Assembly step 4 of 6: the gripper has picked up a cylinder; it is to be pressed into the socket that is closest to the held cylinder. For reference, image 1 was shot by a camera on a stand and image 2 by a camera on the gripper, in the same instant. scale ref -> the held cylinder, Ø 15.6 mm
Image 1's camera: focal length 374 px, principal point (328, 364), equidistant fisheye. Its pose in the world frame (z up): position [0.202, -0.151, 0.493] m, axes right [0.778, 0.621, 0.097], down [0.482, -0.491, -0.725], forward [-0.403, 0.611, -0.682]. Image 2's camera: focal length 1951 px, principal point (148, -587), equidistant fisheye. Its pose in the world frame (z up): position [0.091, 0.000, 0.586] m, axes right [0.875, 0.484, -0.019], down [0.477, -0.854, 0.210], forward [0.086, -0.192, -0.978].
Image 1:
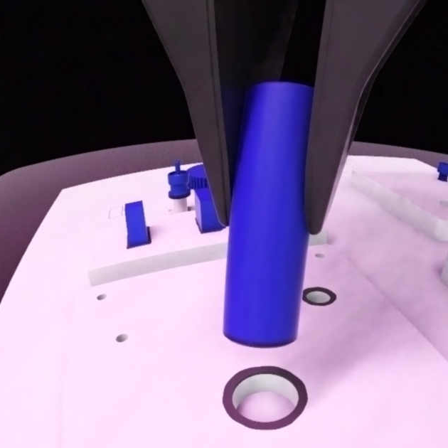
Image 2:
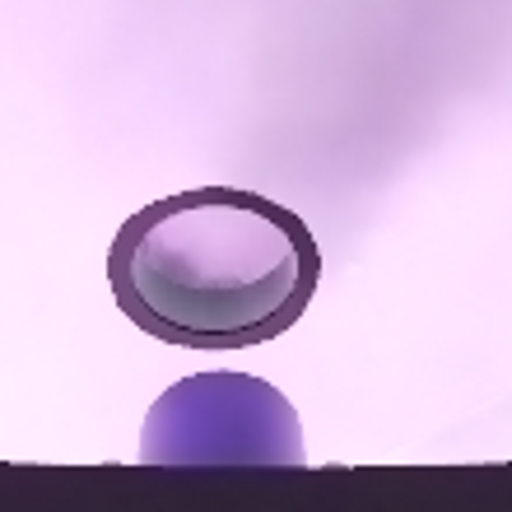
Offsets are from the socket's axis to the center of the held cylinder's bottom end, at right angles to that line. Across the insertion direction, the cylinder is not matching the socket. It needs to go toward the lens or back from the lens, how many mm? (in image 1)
Back from the lens, 3.5 mm.
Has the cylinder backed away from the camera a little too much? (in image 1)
No
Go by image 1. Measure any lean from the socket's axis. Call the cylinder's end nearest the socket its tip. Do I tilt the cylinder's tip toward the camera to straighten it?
No.
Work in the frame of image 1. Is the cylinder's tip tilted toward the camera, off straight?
Yes.
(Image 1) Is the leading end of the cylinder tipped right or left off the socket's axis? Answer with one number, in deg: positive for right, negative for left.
-5
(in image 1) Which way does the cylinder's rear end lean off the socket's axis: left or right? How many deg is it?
Right, 5°
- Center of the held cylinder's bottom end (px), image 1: (260, 335)
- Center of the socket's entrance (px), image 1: (265, 395)
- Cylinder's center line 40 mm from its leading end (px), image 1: (281, 137)
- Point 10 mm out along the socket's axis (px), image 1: (264, 367)
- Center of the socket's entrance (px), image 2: (215, 272)
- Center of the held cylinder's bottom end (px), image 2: (221, 442)
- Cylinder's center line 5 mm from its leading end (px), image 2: (221, 461)
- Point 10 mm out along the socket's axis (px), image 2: (216, 331)
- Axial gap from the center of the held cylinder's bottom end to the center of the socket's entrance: 22.7 mm
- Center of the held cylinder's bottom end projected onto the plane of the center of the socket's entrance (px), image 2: (218, 299)
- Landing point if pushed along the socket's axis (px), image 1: (262, 406)
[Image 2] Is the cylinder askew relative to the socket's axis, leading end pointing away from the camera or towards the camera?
Away
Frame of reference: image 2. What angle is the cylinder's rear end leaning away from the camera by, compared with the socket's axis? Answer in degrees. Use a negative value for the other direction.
-20
